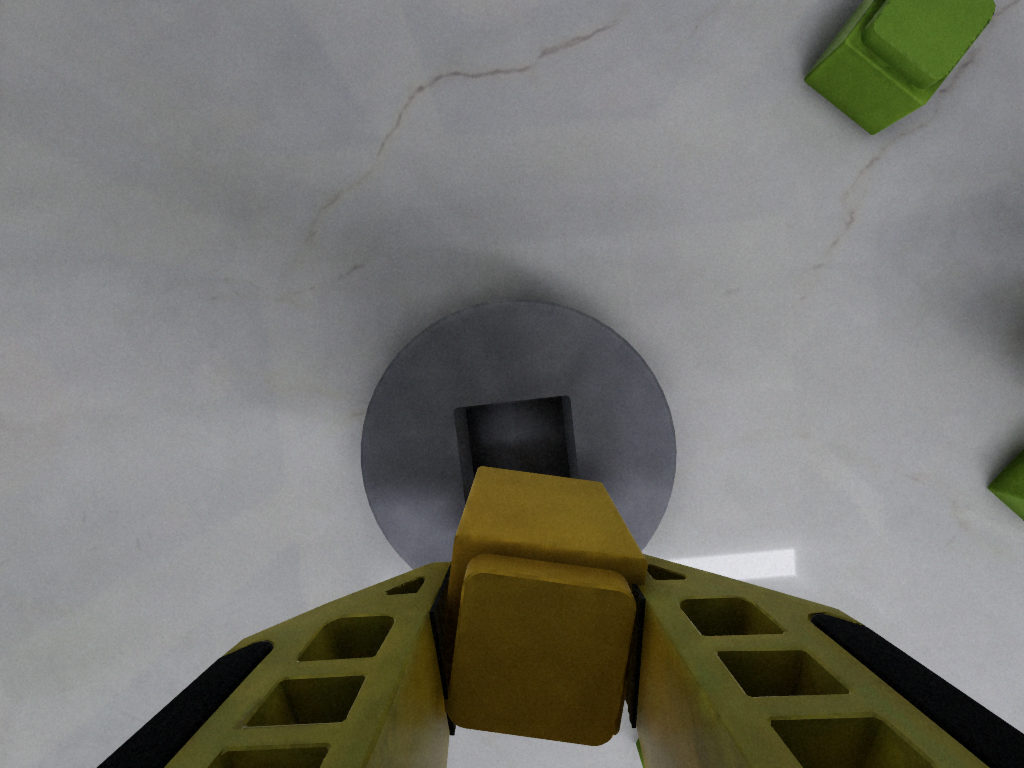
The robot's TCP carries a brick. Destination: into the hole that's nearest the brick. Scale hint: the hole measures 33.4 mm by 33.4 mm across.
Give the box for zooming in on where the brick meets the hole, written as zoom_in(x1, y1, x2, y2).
zoom_in(380, 340, 760, 720)
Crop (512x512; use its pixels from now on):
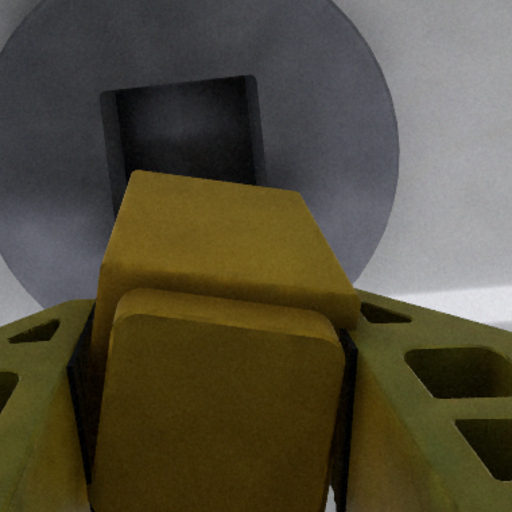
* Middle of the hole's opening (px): (185,160)
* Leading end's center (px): (205,261)
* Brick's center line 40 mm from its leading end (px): (214,410)
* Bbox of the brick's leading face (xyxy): [111, 168, 301, 351]
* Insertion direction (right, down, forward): [0.01, -0.08, 1.00]
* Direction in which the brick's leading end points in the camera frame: [0.02, -0.10, 0.99]
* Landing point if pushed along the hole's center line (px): (202,230)
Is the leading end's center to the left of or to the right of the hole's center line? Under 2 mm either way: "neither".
Right
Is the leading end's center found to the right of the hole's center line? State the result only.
Yes
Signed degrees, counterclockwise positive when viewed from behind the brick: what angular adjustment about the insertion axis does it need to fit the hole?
+14
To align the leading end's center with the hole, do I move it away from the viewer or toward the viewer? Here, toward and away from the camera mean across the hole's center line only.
Toward
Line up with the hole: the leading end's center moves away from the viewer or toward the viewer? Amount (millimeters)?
Toward, 16 mm
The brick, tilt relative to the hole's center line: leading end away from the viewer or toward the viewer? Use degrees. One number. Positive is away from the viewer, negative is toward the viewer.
-1
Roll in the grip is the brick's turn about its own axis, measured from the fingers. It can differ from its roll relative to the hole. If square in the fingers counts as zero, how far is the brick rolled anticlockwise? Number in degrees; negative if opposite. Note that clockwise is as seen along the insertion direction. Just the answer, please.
-10
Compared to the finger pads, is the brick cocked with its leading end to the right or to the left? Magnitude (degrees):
Right, 1°
